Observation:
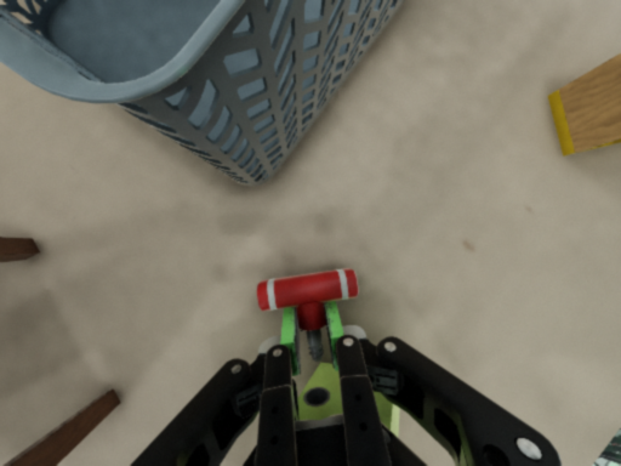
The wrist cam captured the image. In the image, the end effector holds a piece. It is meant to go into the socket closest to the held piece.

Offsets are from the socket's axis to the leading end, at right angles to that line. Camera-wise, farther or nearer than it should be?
Farther
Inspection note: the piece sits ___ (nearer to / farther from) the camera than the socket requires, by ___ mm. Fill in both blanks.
Farther from, 9.7 mm
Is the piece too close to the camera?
No.
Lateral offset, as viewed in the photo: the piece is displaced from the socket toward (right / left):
Right
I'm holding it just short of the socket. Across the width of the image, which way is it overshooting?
To the right.
